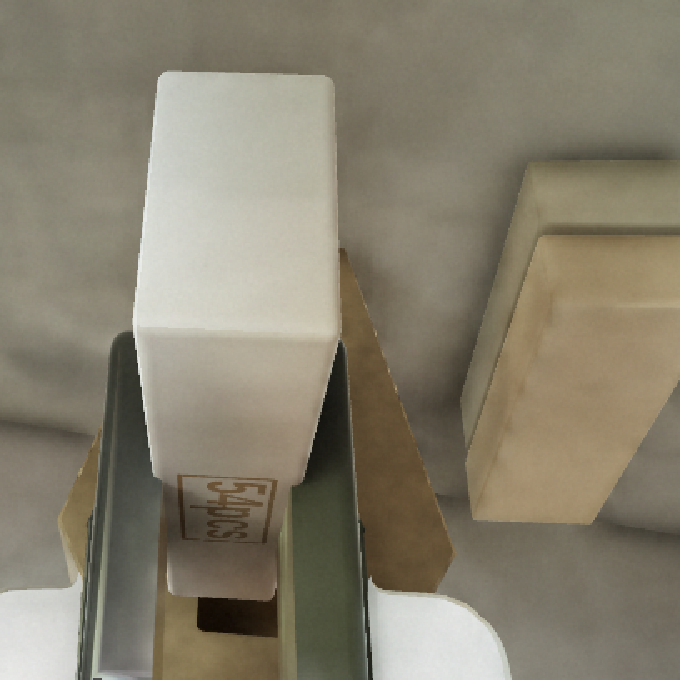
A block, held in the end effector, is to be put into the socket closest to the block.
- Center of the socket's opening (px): (255,534)
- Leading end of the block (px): (224,497)
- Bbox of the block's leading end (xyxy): [168, 403, 276, 602]
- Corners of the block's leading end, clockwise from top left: (181,403), (276,408), (273,602), (168,596)
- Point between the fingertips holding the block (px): (225,376)
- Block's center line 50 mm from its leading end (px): (233,329)
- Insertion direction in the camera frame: [-0.01, 0.61, 0.79]
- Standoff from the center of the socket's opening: 8 mm
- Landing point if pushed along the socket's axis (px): (222,521)

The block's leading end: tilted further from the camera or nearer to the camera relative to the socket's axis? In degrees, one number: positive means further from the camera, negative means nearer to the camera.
8

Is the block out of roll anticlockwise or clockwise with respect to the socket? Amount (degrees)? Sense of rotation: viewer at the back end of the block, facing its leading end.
Anticlockwise, 1°

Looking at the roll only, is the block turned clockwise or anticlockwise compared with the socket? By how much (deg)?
Anticlockwise, 1°

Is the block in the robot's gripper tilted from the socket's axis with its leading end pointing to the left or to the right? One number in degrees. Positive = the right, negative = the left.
1

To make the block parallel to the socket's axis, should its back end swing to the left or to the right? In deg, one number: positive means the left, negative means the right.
-1

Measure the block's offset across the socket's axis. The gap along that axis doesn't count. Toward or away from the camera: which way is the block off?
Away from the camera

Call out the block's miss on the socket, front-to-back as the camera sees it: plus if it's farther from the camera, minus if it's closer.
+1 mm
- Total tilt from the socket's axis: 8°
